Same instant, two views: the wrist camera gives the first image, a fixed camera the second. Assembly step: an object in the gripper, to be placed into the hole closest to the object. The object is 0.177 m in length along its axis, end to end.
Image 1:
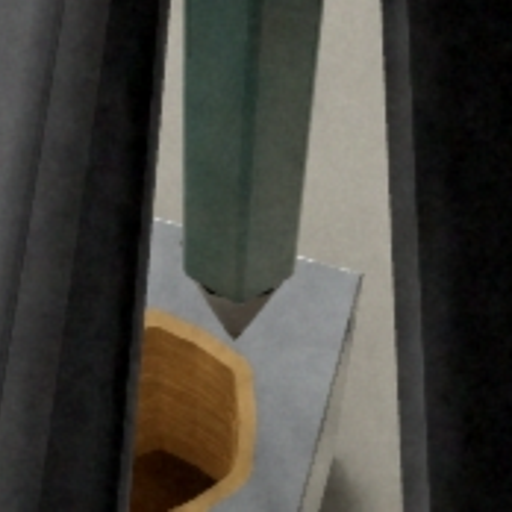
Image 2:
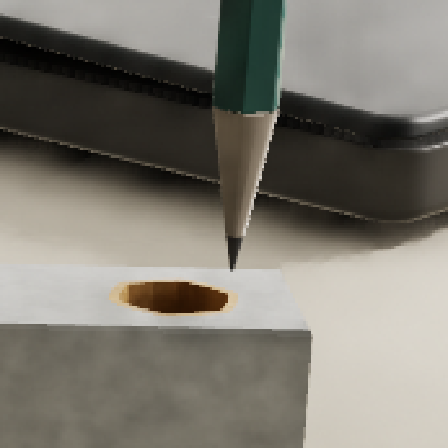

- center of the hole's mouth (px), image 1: (150, 420)
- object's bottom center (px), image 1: (234, 337)
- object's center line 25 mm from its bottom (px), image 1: (241, 203)
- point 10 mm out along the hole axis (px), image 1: (148, 377)
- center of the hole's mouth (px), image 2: (173, 297)
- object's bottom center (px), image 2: (231, 270)
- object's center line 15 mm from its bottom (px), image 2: (243, 134)
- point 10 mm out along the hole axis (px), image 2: (179, 208)
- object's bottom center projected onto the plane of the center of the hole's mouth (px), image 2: (229, 309)
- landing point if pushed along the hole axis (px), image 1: (233, 356)

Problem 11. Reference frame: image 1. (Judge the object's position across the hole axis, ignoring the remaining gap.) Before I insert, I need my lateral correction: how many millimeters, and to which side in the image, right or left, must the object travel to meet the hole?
5 mm, left

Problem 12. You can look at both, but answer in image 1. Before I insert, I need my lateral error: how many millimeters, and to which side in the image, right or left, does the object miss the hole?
5 mm, right

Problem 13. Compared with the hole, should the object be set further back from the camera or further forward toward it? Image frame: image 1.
Further forward

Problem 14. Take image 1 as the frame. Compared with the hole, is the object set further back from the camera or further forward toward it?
Further back

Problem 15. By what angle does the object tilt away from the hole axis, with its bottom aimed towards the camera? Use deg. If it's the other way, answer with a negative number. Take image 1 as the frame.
1

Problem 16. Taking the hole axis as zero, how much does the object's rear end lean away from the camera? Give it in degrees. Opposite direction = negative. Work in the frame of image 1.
1

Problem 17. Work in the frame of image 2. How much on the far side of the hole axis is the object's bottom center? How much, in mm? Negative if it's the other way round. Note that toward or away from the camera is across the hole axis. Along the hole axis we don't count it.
-3

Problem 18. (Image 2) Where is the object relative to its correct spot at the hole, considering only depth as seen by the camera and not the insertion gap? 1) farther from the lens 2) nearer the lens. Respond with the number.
2
